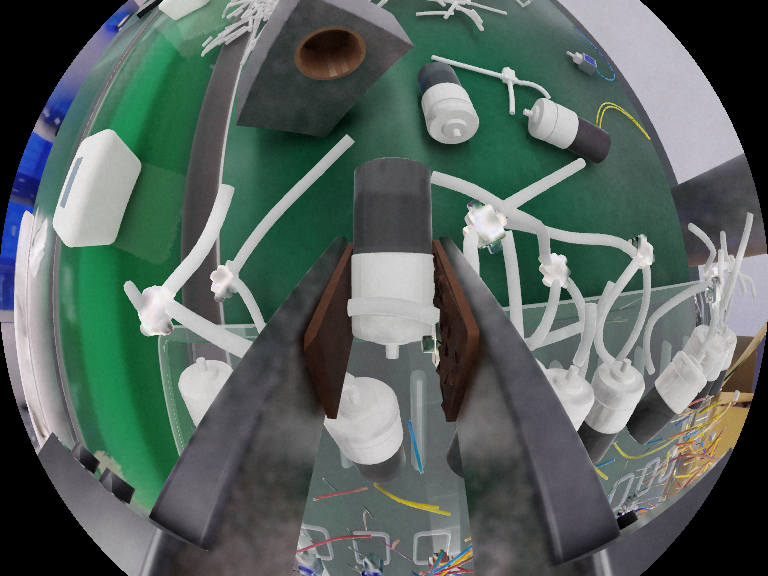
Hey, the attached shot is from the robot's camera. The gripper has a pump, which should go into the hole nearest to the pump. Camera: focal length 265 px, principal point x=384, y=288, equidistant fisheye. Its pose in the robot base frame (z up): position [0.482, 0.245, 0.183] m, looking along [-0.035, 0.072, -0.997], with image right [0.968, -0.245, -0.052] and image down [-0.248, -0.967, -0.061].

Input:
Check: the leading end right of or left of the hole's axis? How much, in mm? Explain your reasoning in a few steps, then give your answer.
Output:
Leading end at x=392, y=167, hole at x=330, y=54
Gap along the axis ≈ 61.2 mm
Pushed straight in, it lands at x=355, y=59
Its miss has a component of 22.0 px right
Scale that way ≈ 2.37 px/mm
Offset = 22.0 / 2.37 = 9.3 mm
Answer: right, 9.3 mm
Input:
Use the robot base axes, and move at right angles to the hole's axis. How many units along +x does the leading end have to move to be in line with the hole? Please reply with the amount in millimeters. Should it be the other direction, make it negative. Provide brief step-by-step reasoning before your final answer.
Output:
Move right ≈ -9.2 mm, along [1.00, 0.00, 0.06]
Move farther from the camera ≈ -6.9 mm, along [0.06, 0.00, -1.00]
x: -9.2 × 1.0 + -6.9 × 0.06 = -9.6 mm
Answer: -9.6
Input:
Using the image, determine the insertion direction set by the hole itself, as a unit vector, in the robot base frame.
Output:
[0.00, 1.00, 0.00]
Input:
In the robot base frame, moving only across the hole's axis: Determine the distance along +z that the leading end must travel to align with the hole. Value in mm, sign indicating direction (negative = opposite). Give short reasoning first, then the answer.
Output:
Move right ≈ -9.2 mm, along [1.00, 0.00, 0.06]
Move farther from the camera ≈ -6.9 mm, along [0.06, 0.00, -1.00]
z: -9.2 × 0.06 + -6.9 × -1.0 = 6.3 mm
Answer: 6.3
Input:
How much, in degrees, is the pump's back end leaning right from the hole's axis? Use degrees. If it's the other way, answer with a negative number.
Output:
-15
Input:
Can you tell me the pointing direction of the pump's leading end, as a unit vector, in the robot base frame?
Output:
[0.25, 0.96, 0.11]
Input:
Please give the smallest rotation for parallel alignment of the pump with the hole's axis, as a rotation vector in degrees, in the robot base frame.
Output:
[-7, 0, 15]
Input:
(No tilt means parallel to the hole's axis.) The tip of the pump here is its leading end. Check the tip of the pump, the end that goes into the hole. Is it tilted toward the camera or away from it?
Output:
Toward the camera
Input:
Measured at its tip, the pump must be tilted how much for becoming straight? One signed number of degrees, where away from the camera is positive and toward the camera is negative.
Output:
+6°
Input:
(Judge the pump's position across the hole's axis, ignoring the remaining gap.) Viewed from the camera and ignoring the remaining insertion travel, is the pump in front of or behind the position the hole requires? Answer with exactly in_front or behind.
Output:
behind
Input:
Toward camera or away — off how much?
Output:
6.9 mm away from the camera.
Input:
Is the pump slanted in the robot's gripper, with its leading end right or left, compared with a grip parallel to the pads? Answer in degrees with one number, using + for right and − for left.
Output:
0
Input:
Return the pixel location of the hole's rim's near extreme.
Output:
x=321, y=31
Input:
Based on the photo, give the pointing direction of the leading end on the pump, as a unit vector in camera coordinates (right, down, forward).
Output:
[0.00, -1.00, -0.05]
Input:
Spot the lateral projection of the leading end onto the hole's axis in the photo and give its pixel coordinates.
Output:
x=360, y=165
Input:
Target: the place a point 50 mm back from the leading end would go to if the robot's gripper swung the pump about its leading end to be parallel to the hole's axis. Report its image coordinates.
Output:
x=435, y=320
